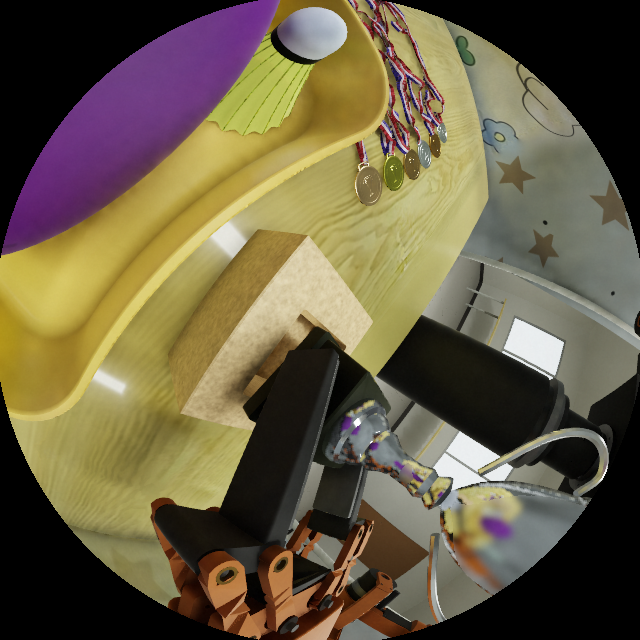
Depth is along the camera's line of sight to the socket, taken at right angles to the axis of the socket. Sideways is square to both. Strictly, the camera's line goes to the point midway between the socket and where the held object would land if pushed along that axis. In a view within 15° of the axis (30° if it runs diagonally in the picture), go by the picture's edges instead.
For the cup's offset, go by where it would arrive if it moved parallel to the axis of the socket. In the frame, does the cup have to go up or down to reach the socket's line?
It has to go up in the frame.
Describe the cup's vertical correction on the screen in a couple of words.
Move it up
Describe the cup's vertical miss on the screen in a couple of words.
Too far down
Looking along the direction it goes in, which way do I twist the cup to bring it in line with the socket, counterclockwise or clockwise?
Twist it 10° counterclockwise.
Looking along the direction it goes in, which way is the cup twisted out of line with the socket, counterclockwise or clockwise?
It's twisted 10° clockwise out of line.
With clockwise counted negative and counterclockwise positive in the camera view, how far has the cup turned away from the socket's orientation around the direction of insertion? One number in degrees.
-10°
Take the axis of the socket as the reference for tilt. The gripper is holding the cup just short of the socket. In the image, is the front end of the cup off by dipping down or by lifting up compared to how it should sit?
down
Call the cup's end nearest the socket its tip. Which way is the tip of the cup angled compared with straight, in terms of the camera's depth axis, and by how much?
Away from the camera, 5°
